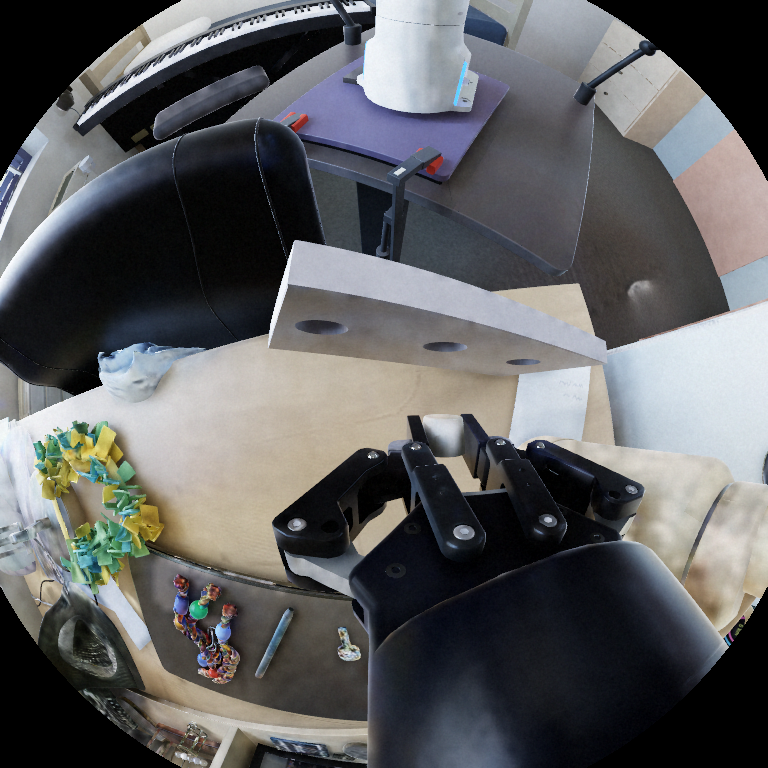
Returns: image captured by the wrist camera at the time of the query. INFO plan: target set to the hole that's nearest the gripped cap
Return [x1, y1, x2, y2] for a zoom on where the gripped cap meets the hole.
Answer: [360, 320, 560, 520]
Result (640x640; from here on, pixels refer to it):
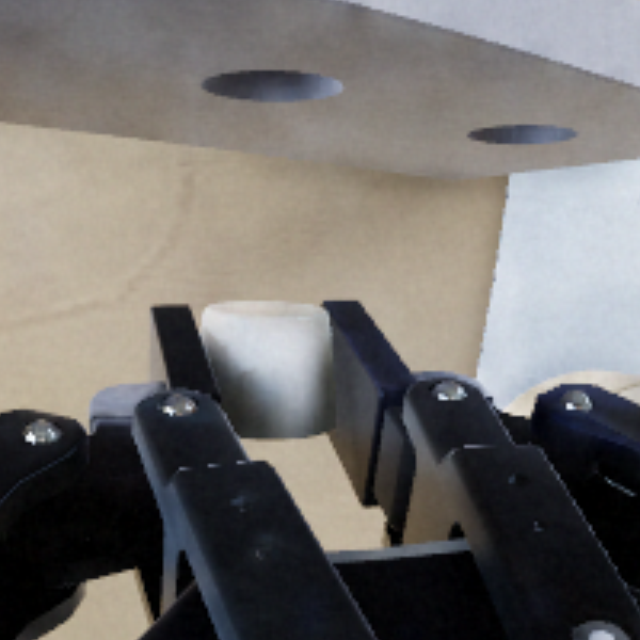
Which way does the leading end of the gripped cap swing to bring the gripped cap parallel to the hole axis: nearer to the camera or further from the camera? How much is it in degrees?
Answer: 6° further
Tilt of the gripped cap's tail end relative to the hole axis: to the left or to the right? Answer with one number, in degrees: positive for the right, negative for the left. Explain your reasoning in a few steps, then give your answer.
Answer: Leading end at (266, 307)
20 mm back along its center line: (262, 420)
If it were straight, that would be at (260, 422)
The difference has a component of 1.4 px to the right
At about 5.72 px/mm, that's 1.4 / 5.72 = 0.2 mm
Its tail end leans asin(0.2 / 20) = 1° that way, so its leading end points to the left
Answer: 1
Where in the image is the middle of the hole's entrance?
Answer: (272, 87)
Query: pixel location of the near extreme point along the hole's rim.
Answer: (272, 70)
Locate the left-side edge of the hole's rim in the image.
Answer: (200, 86)
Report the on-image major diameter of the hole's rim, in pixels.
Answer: 143
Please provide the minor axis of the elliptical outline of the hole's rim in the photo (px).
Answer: 31
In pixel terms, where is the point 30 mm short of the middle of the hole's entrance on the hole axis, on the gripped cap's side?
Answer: (268, 257)
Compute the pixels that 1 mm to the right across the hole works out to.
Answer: 5.6
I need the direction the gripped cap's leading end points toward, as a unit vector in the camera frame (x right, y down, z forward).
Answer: [0.01, -1.00, -0.01]
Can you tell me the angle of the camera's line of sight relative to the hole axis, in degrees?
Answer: 77
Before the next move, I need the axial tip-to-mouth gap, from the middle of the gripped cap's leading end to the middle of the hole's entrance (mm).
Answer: 38.6
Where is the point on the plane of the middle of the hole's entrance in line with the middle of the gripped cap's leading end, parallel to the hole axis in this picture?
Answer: (271, 86)
